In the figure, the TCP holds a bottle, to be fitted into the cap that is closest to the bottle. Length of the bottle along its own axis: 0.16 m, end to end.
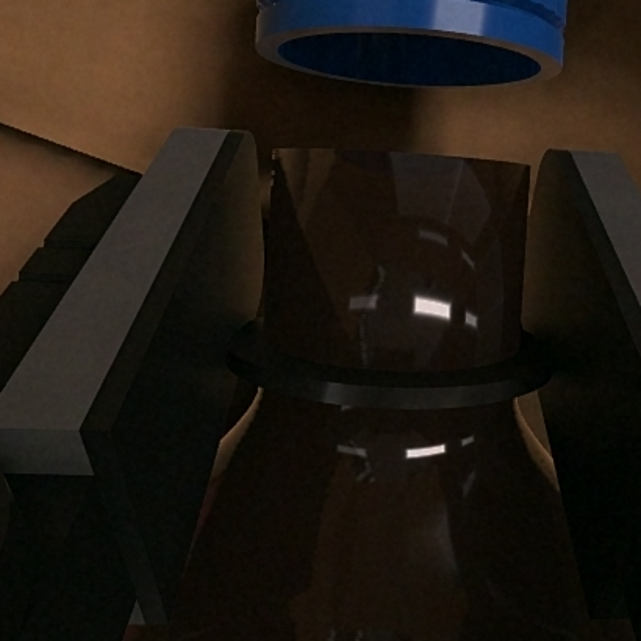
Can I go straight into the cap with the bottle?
Yes. It's lined up and straight, so slide it straight in.
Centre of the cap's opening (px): (410, 64)
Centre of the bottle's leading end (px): (403, 159)
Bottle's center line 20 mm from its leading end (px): (391, 358)
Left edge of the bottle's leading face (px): (275, 150)
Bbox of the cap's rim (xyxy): [280, 31, 540, 86]
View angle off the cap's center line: 79.2°
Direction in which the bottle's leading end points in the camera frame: [0.06, -1.00, -0.02]
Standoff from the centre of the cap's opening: 9.5 mm
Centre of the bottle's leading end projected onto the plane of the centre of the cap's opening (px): (408, 63)
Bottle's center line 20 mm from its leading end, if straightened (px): (391, 358)
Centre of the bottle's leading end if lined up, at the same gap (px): (404, 159)
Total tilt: 0.1°
